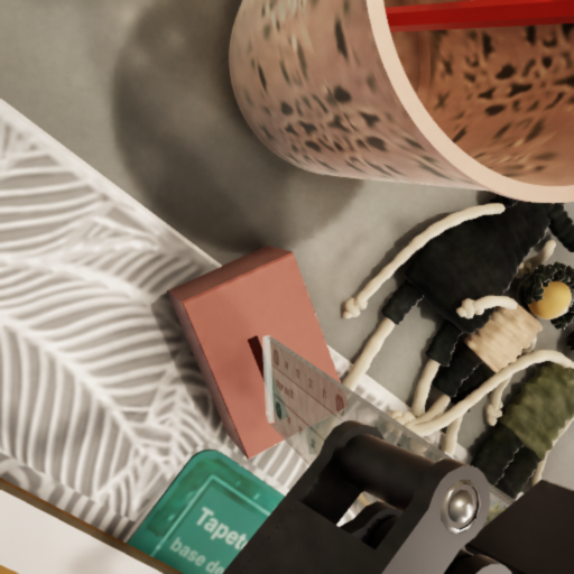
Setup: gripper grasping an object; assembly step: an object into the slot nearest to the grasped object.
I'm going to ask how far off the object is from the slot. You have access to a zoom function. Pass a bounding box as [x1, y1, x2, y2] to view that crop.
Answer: [200, 270, 390, 460]
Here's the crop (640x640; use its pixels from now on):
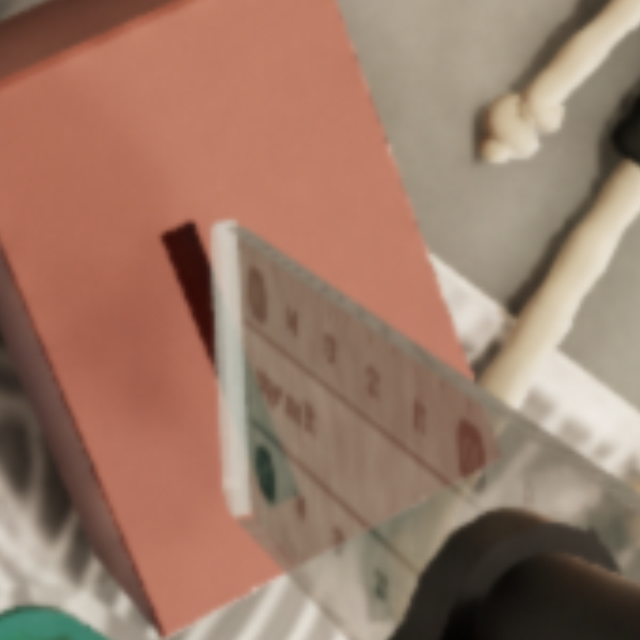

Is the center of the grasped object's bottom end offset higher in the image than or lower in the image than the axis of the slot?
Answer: higher

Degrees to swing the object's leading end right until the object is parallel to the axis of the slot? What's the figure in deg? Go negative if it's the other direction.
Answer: -1

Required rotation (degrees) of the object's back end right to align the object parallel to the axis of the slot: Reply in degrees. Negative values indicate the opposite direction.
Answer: 1

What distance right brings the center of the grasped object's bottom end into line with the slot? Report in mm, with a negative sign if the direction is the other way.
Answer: 1.6

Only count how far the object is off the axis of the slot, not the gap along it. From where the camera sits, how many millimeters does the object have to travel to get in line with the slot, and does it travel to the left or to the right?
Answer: 1.6 mm, to the right

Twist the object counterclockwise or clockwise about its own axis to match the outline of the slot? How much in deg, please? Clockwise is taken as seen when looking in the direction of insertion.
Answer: counterclockwise, 19 degrees

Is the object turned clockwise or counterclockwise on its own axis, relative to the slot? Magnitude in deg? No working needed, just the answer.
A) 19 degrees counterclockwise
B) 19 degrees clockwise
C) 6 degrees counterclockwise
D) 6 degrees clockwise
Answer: B
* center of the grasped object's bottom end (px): [225, 362]
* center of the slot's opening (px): [231, 366]
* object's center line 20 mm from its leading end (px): [291, 420]
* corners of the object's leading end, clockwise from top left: [209, 221], [227, 219], [240, 500], [223, 502]
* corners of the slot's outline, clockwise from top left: [159, 235], [192, 219], [300, 493], [269, 509]
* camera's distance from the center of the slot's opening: 23.4 cm
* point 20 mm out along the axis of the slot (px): [302, 423]
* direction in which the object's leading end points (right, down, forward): [-0.33, -0.14, 0.93]
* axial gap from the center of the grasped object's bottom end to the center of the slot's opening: 2.7 mm
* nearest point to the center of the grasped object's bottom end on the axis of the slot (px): [240, 373]
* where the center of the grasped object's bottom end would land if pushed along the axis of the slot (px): [216, 355]
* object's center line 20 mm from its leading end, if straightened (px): [297, 419]
